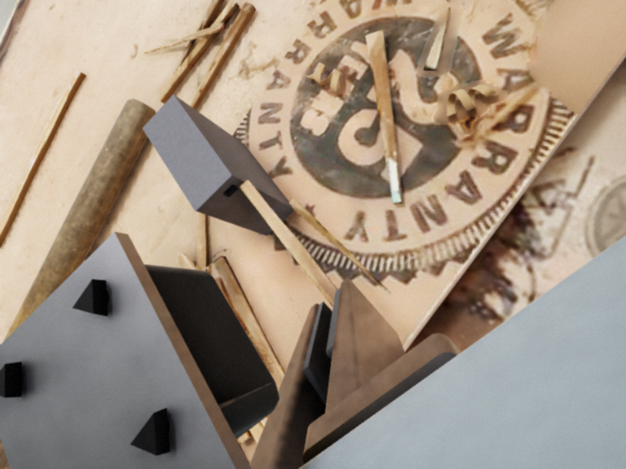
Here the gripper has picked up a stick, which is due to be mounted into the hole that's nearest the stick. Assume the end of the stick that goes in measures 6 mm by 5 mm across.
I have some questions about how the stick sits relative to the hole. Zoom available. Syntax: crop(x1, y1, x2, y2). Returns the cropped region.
crop(220, 130, 330, 240)
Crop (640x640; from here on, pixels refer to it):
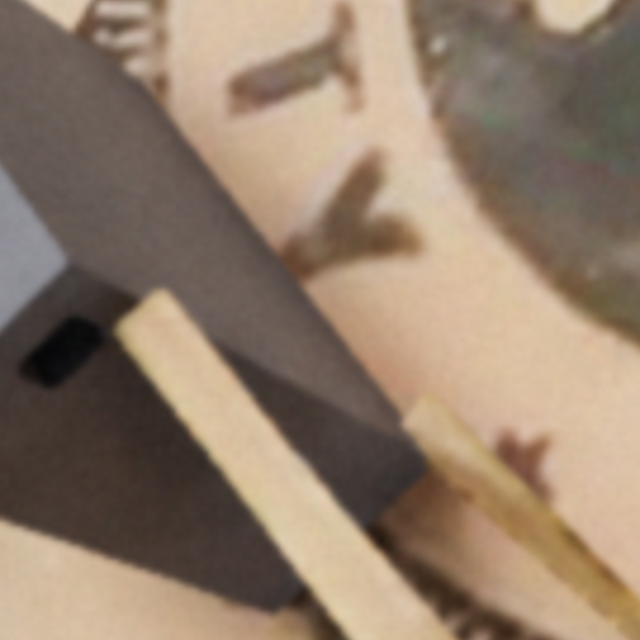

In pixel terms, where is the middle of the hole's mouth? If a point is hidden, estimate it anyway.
[62, 352]

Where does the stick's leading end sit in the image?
[145, 315]

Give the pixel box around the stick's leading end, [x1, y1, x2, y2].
[110, 286, 180, 343]

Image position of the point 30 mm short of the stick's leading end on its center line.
[390, 623]

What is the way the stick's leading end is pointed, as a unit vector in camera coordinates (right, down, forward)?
[-0.62, -0.76, 0.19]

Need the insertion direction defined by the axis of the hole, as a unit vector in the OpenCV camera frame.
[-0.57, -0.73, 0.38]

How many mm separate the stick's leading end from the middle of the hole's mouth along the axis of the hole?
2 mm

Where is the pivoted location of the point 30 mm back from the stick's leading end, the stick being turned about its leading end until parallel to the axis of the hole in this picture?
[361, 610]

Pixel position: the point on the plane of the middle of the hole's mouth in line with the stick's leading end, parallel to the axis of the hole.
[130, 294]

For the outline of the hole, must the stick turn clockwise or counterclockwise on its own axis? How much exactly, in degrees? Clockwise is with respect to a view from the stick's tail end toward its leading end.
Counterclockwise, 8°

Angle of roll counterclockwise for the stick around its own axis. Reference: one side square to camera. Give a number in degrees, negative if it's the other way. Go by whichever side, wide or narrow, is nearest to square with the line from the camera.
+6

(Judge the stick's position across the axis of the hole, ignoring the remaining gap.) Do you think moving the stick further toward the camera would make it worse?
Yes

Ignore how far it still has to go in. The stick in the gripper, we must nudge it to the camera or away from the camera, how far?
Away from the camera, 1 mm.

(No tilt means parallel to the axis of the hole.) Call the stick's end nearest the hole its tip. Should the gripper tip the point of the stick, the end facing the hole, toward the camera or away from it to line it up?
Away from it

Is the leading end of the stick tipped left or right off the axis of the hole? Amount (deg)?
Left, 2°

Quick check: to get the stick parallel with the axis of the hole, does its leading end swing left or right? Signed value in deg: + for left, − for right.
-2
